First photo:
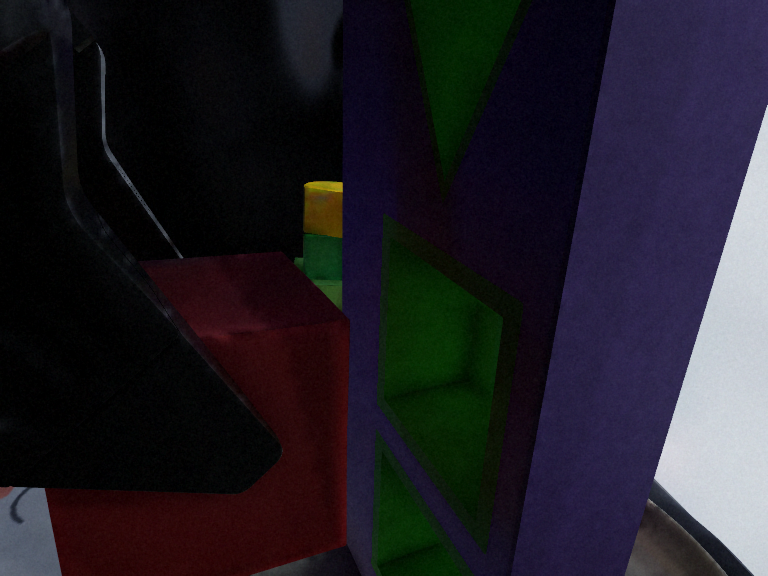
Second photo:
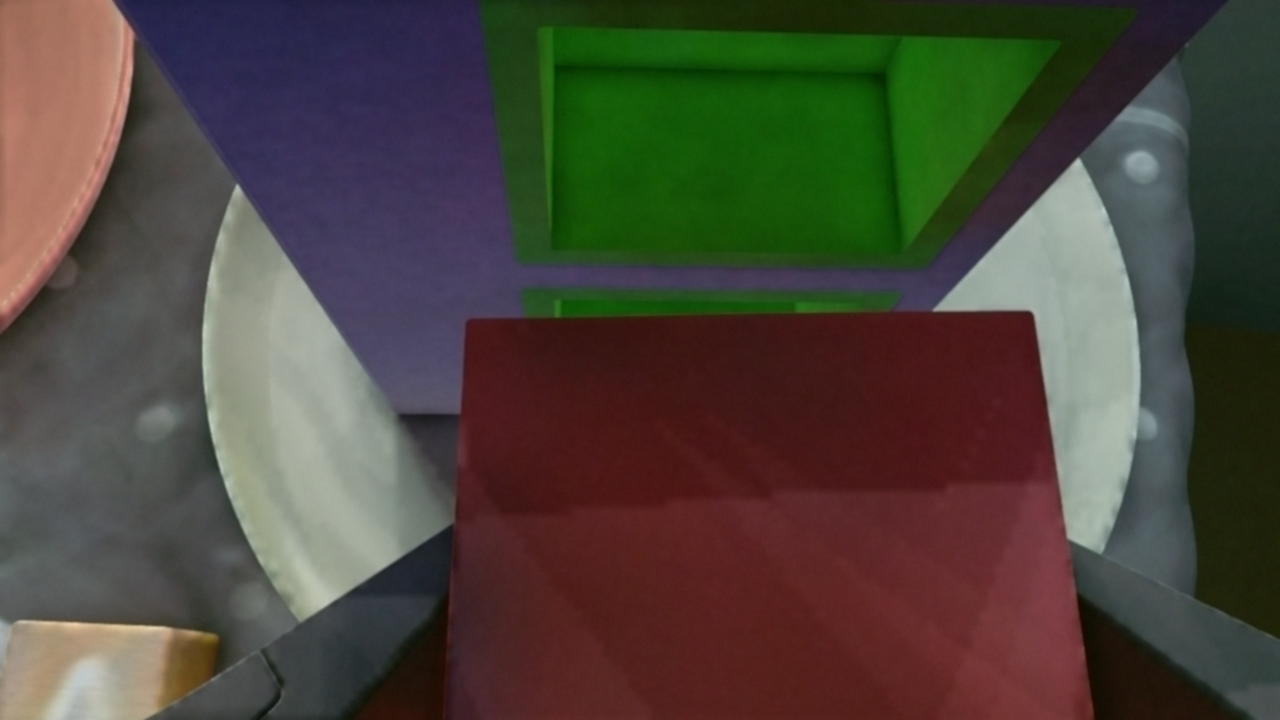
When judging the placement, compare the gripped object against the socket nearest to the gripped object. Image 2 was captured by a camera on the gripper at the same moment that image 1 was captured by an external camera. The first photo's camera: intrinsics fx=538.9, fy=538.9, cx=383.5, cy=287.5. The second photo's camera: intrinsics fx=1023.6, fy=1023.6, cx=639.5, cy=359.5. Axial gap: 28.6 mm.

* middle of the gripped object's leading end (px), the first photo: (312,382)
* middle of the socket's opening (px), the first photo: (429,368)
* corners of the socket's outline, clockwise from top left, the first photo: (390,236), (503,317), (475,521), (383,399)
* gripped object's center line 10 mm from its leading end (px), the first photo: (268,390)
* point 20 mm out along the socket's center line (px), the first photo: (353,384)
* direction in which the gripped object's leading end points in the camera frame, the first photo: [0.91, -0.10, 0.40]
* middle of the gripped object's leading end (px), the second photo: (731,398)
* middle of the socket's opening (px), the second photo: (758,165)
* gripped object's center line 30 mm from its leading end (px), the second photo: (741,684)
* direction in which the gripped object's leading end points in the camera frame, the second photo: [0.00, -0.94, 0.33]
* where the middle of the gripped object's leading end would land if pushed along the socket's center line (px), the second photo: (721,164)
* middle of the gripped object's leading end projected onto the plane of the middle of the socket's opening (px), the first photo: (421,359)

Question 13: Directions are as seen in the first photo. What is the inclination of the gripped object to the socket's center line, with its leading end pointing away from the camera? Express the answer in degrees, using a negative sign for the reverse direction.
1

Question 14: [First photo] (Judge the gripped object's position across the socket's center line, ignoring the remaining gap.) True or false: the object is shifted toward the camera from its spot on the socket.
False

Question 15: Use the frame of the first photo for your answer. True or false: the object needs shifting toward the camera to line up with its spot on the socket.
True

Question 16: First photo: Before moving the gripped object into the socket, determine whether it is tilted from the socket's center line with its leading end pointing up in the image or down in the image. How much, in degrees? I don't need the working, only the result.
down, 2 degrees

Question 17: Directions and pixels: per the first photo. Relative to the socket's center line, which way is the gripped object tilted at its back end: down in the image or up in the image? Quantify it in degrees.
up, 2 degrees

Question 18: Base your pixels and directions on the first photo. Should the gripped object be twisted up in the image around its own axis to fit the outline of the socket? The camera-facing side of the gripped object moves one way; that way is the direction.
no

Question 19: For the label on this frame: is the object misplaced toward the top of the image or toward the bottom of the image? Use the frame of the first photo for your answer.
Top

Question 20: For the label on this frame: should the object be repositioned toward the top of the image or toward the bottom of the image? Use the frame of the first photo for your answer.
Bottom
